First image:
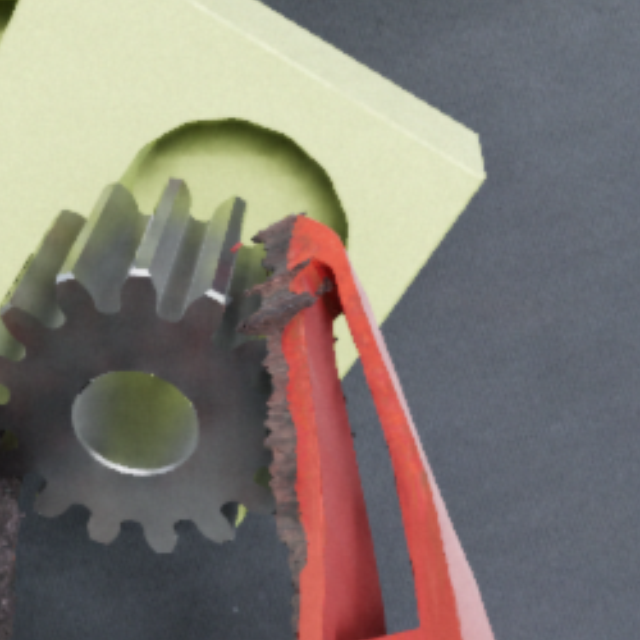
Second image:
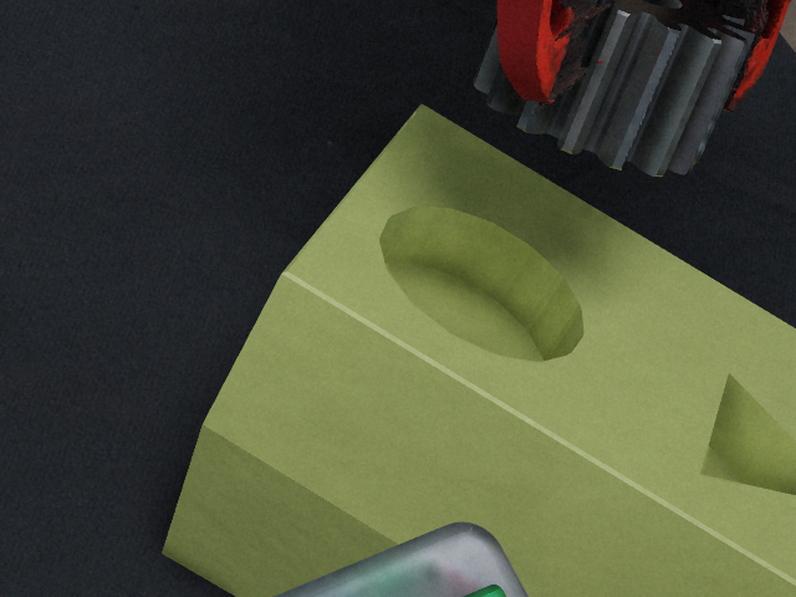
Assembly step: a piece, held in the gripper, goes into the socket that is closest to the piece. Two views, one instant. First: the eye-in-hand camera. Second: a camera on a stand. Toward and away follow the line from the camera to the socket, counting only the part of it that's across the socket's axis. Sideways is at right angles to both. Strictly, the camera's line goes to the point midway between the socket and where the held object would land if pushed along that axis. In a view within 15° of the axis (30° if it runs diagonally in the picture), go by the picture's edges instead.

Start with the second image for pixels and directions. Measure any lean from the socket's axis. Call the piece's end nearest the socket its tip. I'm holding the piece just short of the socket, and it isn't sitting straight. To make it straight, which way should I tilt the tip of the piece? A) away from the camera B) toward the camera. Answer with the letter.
A
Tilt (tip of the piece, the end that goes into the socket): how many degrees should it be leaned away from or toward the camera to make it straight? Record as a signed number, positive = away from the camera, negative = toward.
7.7°
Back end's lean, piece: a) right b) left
b
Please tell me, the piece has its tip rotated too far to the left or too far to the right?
Too far to the right.
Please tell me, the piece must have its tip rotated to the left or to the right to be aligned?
To the left.
